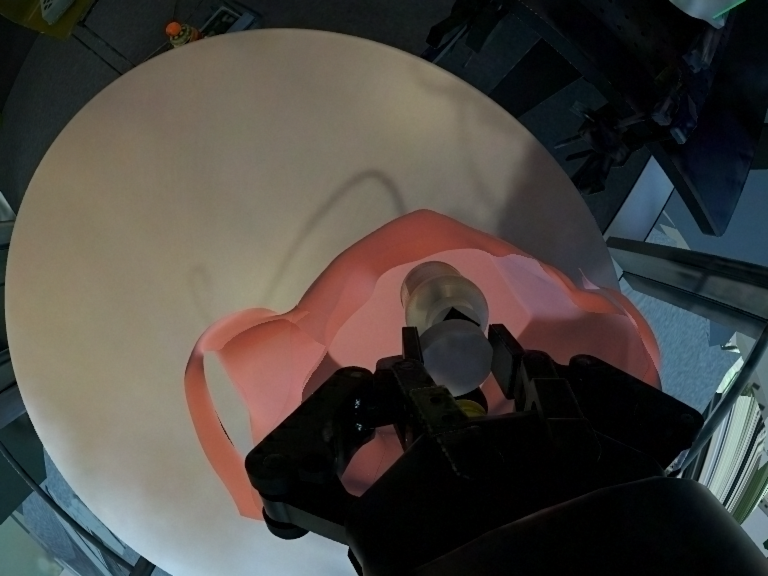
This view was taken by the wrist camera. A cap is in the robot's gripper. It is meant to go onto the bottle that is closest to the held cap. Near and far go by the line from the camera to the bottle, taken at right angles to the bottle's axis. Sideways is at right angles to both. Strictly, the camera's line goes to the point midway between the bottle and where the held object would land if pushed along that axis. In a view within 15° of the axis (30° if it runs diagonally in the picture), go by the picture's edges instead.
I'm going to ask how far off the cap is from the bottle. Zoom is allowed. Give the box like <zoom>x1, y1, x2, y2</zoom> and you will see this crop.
<zoom>370, 270, 510, 410</zoom>
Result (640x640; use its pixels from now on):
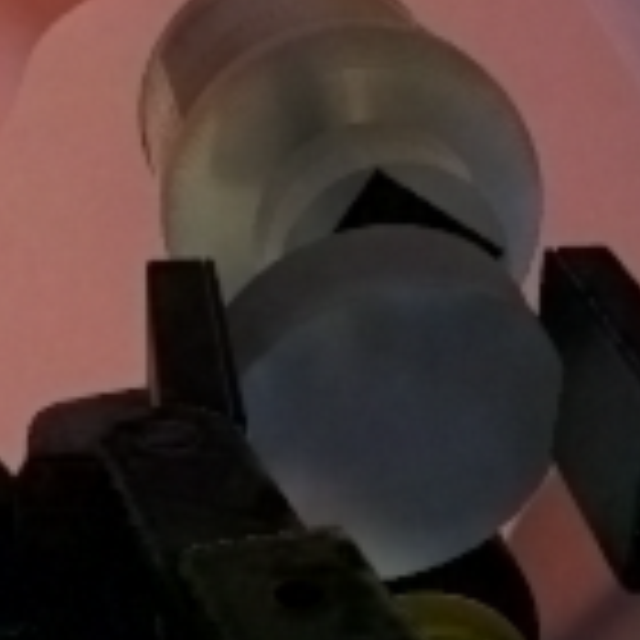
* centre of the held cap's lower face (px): [367, 378]
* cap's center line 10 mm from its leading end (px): [389, 432]
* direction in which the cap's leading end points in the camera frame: [-0.07, -0.40, 0.91]
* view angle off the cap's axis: 38 degrees
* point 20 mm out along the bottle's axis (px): [430, 336]
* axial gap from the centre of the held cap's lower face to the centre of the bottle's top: 27.3 mm
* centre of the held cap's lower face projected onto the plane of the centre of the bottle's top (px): [326, 292]
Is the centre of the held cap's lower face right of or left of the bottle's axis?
left
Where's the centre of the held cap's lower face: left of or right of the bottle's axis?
left
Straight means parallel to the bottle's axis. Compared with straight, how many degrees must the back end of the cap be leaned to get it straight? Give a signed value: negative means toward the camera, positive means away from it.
-11°
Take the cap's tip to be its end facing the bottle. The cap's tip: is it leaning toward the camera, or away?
toward
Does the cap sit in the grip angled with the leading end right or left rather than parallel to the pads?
left
